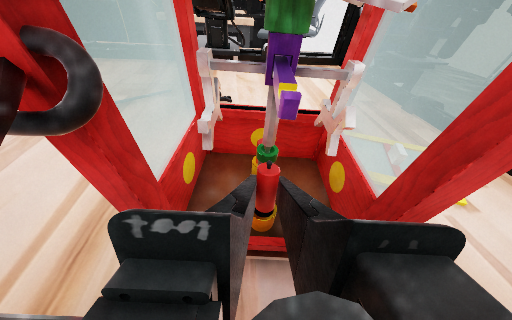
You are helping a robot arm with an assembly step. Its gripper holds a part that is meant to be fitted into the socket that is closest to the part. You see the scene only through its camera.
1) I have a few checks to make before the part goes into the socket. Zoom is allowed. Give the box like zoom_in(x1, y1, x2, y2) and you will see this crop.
zoom_in(200, 120, 310, 230)
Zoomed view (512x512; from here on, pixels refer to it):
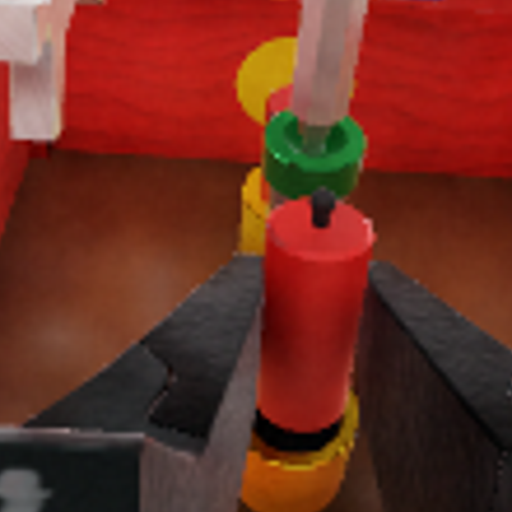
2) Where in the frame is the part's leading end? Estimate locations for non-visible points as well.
(299, 397)
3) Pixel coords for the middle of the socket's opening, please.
(294, 406)
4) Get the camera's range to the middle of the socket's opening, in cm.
12.8 cm
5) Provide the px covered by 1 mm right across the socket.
6.5
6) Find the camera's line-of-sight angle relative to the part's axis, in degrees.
43.2
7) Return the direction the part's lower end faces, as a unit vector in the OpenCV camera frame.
[-0.06, 0.85, 0.53]
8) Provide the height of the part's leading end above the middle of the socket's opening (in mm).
4
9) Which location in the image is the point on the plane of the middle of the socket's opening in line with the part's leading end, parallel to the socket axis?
(297, 412)
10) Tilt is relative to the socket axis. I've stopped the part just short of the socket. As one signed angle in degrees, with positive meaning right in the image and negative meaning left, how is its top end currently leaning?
-2.3°
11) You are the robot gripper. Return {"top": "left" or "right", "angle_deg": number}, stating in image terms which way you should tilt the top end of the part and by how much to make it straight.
{"top": "right", "angle_deg": 2.3}
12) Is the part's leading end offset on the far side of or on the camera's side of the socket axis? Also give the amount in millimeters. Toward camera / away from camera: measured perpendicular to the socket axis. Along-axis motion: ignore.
1 mm to the camera's side
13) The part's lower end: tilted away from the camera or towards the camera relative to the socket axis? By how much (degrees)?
11.6° towards
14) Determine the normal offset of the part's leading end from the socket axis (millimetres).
1
